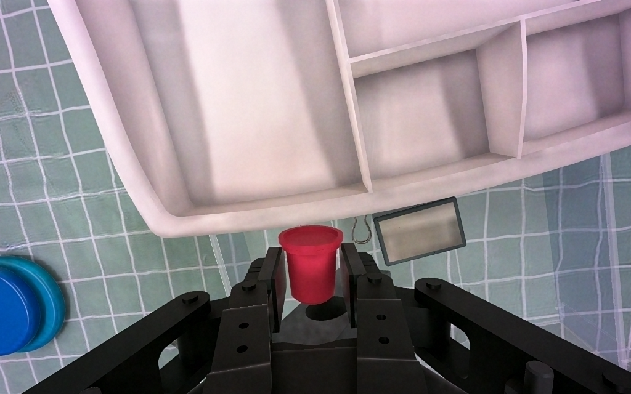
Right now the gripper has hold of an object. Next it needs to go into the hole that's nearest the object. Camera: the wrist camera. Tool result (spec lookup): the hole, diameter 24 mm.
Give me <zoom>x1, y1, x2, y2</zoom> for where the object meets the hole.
<zoom>230, 174, 450, 394</zoom>
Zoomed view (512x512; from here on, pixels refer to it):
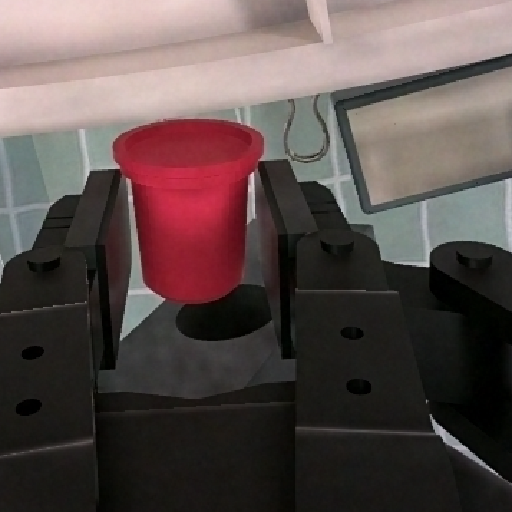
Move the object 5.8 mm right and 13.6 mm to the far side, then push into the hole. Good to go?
Not yet. Tilt the object's tail end 9.3° left and 3.1° to the far side, pivoting on its leading end. Then make that move, and push it straight in.
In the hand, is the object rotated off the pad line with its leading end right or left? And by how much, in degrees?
Left, 1.0°
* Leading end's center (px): x=193, y=282
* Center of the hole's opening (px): x=227, y=310
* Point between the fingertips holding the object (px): x=192, y=222
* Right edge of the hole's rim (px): x=279, y=298
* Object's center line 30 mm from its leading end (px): x=188, y=142
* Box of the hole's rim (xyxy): [175, 284, 280, 341]
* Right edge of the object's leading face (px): x=241, y=278
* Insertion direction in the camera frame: [0.20, 0.97, 0.16]
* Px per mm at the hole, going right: 4.4
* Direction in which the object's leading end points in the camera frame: [0.03, 0.98, 0.21]
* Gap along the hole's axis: 15.2 mm
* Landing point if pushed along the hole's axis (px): x=208, y=349
